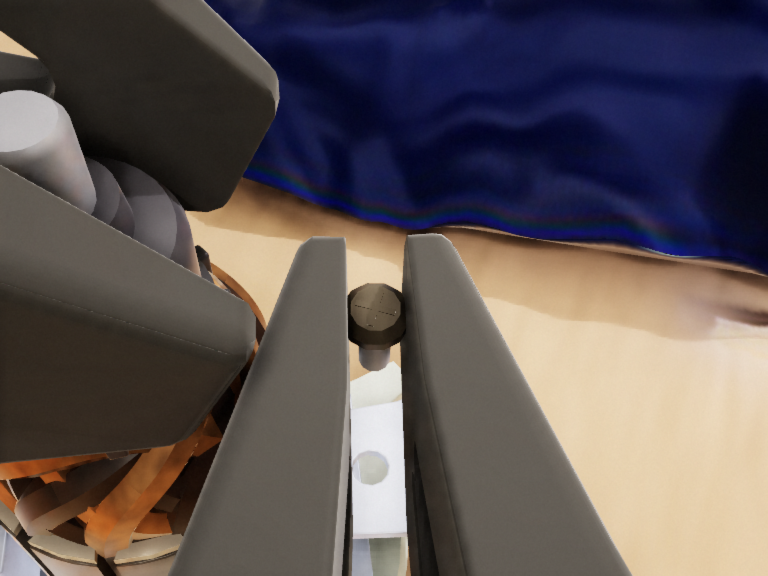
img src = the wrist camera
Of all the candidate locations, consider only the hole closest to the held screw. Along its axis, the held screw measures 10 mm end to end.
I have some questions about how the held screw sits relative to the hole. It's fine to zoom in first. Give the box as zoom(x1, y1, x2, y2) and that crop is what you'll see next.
zoom(170, 236, 510, 576)
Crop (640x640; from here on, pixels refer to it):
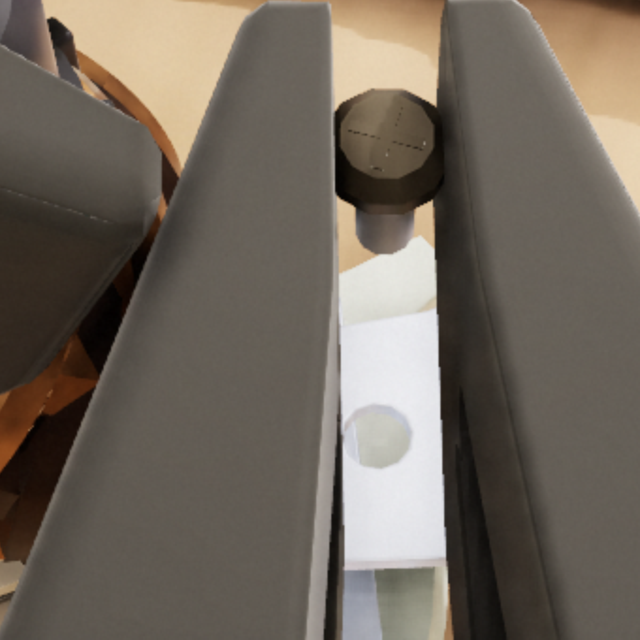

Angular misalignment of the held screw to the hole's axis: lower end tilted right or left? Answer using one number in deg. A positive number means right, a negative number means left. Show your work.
Lower end at (384, 232)
10 mm back along its center line: (387, 134)
If it were straight, that would be at (392, 109)
The difference has a component of 3.3 px left
At about 24.12 px/mm, that's 3.3 / 24.12 = 0.1 mm
Its upper end leans asin(0.1 / 10) = 1° that way, so its lower end points right
So: +1

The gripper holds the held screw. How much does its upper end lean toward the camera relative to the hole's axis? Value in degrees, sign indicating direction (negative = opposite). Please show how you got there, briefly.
Lower end at (384, 232)
10 mm back along its center line: (387, 134)
If it were straight, that would be at (392, 109)
The difference has a component of 24.3 px toward the camera
At about 19.86 px/mm, that's 24.3 / 19.86 = 1.2 mm
Its upper end leans asin(1.2 / 10) = 7° that way, so its lower end points away from the camera
So: +7

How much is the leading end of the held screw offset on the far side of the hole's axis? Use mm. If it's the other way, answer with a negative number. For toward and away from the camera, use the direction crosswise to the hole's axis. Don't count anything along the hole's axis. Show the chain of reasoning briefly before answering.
Lower end at (384, 232), hole at (376, 435)
Gap along the axis ≈ 27.3 mm
Pushed straight in, it lands at (369, 461)
Its miss has a component of 25.9 px toward the camera
Scale that way ≈ 15.44 px/mm
Offset = 25.9 / 15.44 = 1.7 mm
So: -1.7

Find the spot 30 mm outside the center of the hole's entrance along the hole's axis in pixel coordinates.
(395, 170)

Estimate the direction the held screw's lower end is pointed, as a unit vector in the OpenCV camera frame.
[-0.02, 0.48, 0.88]
